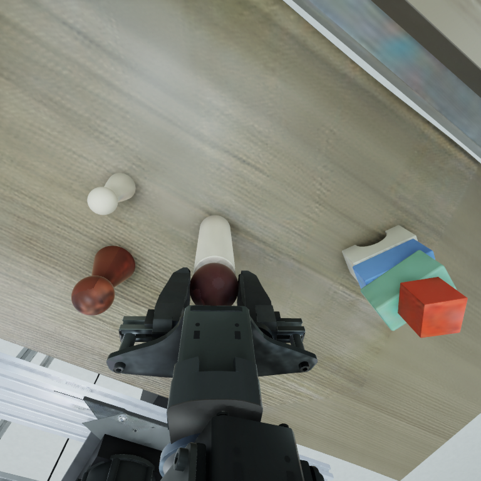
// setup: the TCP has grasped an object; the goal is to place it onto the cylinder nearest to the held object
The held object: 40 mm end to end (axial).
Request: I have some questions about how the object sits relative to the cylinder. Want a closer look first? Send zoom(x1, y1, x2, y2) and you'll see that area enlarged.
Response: zoom(160, 240, 260, 340)
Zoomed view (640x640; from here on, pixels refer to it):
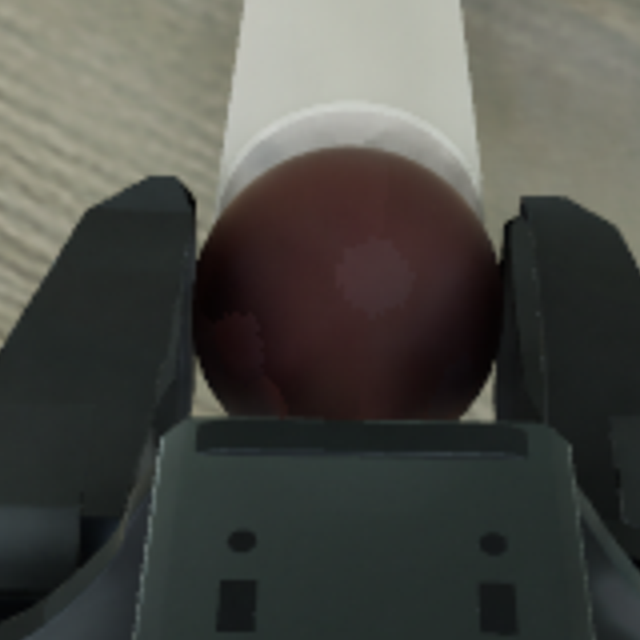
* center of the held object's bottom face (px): (349, 261)
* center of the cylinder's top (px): (350, 231)
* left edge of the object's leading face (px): (213, 261)
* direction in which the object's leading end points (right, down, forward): [-0.07, -0.37, 0.93]
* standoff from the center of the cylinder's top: 0.8 mm
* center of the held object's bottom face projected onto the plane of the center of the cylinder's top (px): (349, 257)
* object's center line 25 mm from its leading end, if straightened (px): (347, 393)
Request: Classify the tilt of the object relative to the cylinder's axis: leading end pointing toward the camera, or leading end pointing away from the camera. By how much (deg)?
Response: away, 1°
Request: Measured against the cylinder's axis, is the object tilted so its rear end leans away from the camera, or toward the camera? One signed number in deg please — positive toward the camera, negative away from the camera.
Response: 1
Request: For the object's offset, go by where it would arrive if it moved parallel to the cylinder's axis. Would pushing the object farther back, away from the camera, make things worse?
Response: Yes
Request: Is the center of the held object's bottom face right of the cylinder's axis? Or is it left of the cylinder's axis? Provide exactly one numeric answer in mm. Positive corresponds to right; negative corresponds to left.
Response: 0.0
